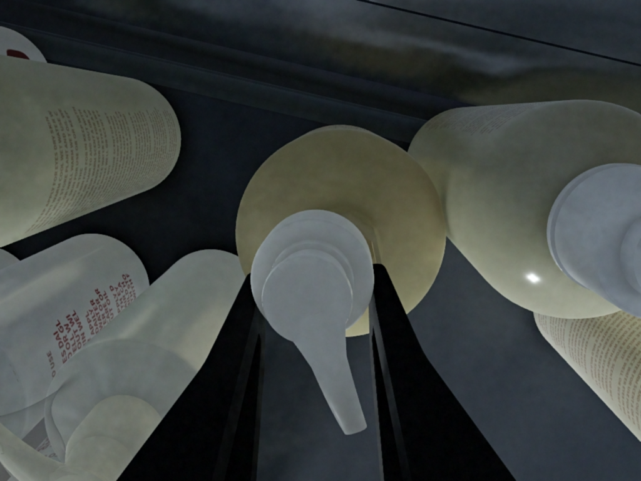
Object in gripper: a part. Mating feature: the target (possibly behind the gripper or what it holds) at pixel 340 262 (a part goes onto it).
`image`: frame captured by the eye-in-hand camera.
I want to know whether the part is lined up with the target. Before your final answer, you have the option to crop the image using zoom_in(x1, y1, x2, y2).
zoom_in(240, 160, 490, 410)
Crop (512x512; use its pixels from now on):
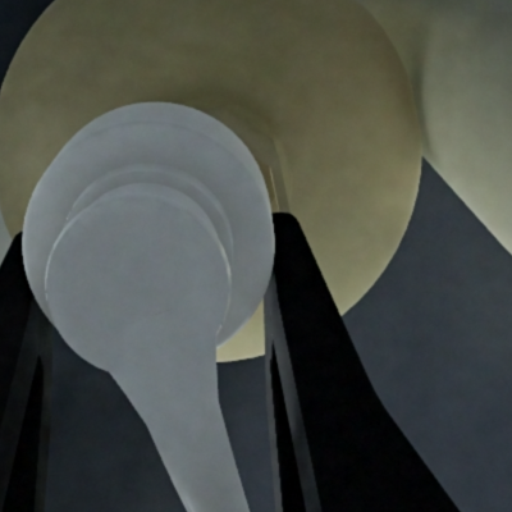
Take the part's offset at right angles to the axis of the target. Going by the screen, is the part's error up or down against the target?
The error is up on the screen.
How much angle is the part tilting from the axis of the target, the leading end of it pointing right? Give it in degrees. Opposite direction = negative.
0.2
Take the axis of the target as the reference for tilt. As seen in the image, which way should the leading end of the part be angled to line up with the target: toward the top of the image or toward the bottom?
top
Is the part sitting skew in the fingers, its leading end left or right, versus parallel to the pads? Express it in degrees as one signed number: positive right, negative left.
1.3
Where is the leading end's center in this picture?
x=155, y=215
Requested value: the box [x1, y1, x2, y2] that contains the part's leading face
[42, 102, 269, 325]
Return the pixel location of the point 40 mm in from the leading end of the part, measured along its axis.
x=136, y=289
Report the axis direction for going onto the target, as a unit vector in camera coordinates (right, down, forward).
[0.03, -0.21, 0.98]
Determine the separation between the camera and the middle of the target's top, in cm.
16.4 cm
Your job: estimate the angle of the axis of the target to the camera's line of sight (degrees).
14.2 deg
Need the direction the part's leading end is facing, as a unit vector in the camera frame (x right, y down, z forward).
[0.04, -0.14, 0.99]
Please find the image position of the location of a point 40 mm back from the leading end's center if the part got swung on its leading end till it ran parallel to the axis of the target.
x=138, y=319
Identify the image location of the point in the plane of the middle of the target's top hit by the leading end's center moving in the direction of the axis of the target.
x=158, y=197
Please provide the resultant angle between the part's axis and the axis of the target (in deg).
4.2 deg
